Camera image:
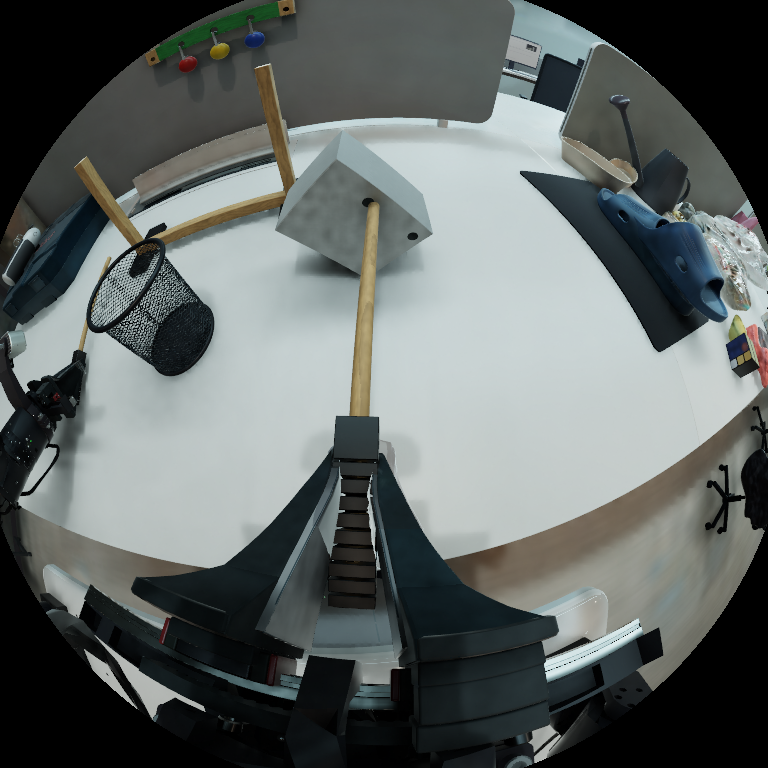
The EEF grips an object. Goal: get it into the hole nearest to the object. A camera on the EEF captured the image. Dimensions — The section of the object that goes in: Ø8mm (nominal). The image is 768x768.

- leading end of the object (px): (374, 205)
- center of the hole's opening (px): (368, 202)
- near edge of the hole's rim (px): (368, 197)
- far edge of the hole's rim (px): (368, 207)
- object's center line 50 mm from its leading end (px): (370, 246)
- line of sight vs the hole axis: 33°
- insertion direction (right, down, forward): [-0.05, -0.94, 0.34]
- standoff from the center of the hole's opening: 0.6 mm
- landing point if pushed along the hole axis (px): (373, 205)

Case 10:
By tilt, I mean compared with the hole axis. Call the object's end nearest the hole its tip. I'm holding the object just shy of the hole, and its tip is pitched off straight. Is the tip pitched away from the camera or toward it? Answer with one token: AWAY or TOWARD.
AWAY

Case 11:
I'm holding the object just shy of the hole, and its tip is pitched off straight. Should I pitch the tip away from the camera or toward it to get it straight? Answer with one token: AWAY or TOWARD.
TOWARD

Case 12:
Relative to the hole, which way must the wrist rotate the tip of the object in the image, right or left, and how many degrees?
Left, 4 degrees

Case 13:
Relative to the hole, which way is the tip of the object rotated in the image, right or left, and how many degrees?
Right, 4 degrees

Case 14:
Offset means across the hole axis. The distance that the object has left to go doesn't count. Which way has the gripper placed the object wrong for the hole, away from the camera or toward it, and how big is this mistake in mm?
Away from the camera, 2.6 mm.
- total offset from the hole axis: 4.8 mm
